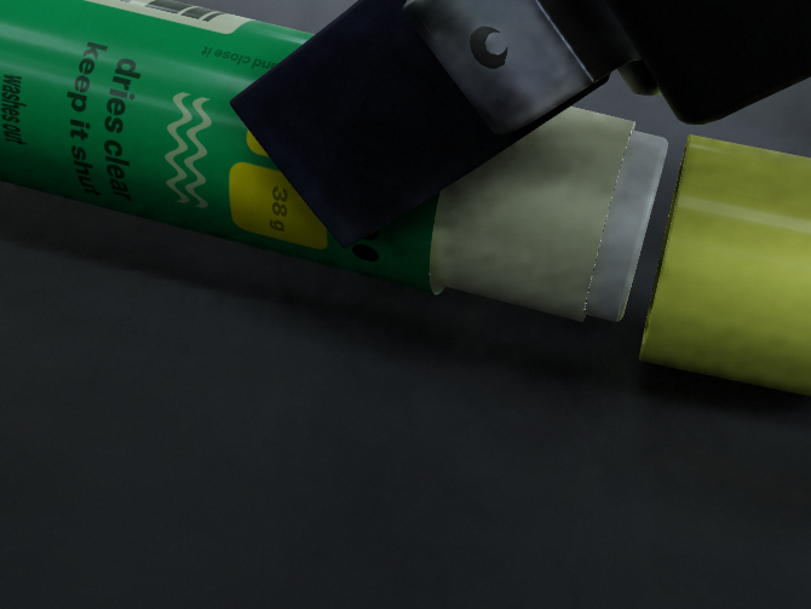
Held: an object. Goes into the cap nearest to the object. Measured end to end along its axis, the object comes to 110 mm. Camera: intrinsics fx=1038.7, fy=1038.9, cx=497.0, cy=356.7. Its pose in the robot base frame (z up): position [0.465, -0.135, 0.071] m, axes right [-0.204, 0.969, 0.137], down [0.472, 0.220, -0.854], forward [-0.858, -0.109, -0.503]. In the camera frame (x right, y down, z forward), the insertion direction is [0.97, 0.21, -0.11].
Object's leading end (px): [645, 232]
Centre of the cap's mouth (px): [663, 249]
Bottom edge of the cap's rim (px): [641, 349]
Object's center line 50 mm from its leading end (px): [288, 143]
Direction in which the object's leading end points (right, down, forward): [0.96, 0.26, -0.10]
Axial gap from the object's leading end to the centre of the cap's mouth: 2.8 mm
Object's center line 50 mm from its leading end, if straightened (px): [286, 160]
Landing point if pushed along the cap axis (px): [666, 236]
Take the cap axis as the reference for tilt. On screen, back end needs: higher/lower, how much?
Lower, 2.7°
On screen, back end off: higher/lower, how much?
Higher, 2.7°
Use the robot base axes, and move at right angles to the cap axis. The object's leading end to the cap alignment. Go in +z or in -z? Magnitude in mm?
-z, 2.5 mm
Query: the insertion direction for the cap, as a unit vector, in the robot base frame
[0.00, 1.00, 0.01]
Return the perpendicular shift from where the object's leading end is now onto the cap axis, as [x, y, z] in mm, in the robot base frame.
[-1.6, 0.0, -2.5]
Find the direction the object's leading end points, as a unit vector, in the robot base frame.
[0.01, 1.00, -0.04]
